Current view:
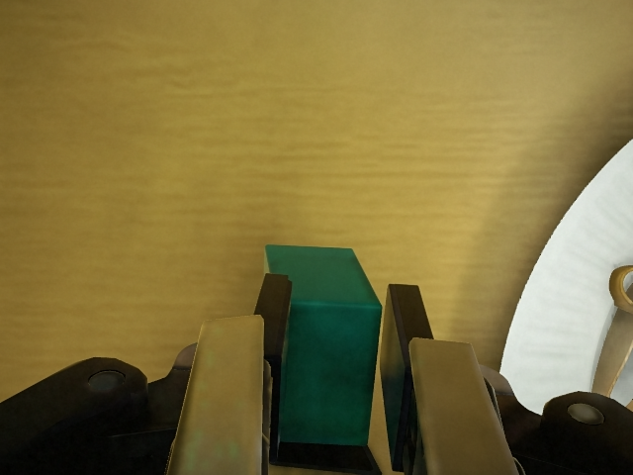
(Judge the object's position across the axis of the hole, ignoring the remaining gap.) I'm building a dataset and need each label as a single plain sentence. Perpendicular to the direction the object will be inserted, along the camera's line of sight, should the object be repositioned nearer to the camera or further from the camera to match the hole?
It should be repositioned further from the camera.
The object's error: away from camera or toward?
Toward the camera.
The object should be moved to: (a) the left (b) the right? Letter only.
b
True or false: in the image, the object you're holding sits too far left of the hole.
True
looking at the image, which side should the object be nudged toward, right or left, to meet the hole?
right
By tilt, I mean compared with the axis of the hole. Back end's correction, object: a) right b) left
a
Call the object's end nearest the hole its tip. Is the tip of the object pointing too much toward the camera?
No
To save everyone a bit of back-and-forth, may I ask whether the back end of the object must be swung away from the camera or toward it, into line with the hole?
Away
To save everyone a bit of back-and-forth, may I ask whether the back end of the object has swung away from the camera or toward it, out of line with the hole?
Toward
